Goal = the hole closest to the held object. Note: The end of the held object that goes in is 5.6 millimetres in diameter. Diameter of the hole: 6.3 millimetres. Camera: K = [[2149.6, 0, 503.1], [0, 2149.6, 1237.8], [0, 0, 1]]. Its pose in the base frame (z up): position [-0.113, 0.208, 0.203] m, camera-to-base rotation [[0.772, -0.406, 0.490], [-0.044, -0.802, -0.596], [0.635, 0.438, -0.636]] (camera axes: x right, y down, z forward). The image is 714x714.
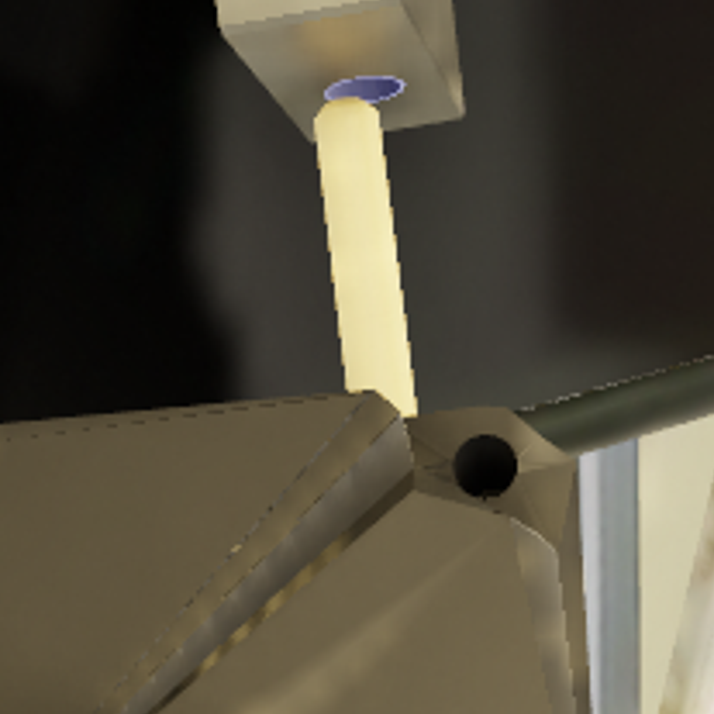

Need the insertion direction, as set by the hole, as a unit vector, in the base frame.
[0.20, 0.91, -0.37]
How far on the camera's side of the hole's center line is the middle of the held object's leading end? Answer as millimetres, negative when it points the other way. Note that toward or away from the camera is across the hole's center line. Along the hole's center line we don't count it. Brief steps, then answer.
Leading end at x=344, y=104, hole at x=364, y=90
Gap along the axis ≈ 1.9 mm
Pushed straight in, it lands at x=341, y=80
Its miss has a component of 12.6 px towards the camera
Scale that way ≈ 3.79 px/mm
Offset = 12.6 / 3.79 = 3.3 mm
Final answer: 3.3
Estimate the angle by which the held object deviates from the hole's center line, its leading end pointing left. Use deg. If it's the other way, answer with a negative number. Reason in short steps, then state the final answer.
Leading end at x=344, y=104
10 mm back along its center line: x=360, y=230
If it were straight, that would be at x=360, y=231
The difference has a component of 0.3 px right
At about 11.75 px/mm, that's 0.3 / 11.75 = 0.0 mm
Its rear end leans asin(0.0 / 10) = 0° that way
Final answer: 0
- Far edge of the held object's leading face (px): x=346, y=114
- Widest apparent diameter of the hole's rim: 73 px
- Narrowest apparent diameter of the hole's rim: 23 px
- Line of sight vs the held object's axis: 74 degrees
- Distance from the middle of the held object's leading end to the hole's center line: 3.8 mm
